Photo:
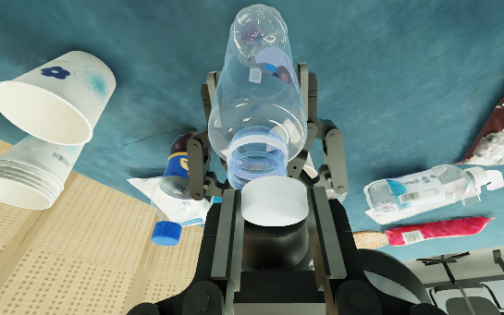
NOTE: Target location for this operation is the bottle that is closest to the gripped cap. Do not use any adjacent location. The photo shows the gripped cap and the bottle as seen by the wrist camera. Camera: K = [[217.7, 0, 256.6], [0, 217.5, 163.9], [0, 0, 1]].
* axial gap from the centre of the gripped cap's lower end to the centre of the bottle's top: 2.8 mm
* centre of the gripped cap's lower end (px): (273, 192)
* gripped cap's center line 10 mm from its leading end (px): (274, 211)
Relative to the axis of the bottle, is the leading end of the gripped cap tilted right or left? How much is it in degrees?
right, 0.2 degrees
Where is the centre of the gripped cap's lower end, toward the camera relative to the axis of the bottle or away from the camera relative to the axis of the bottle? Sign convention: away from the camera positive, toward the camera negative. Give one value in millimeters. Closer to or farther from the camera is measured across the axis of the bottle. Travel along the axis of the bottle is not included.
6.1
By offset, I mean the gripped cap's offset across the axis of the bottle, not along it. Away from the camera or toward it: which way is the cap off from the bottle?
away
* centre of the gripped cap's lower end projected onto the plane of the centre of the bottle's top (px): (273, 187)
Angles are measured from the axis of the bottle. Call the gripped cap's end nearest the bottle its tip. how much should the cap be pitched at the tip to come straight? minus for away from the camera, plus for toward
-4.7°
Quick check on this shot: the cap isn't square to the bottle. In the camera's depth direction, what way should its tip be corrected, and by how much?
Away from the camera, 4.7°
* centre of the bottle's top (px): (256, 180)
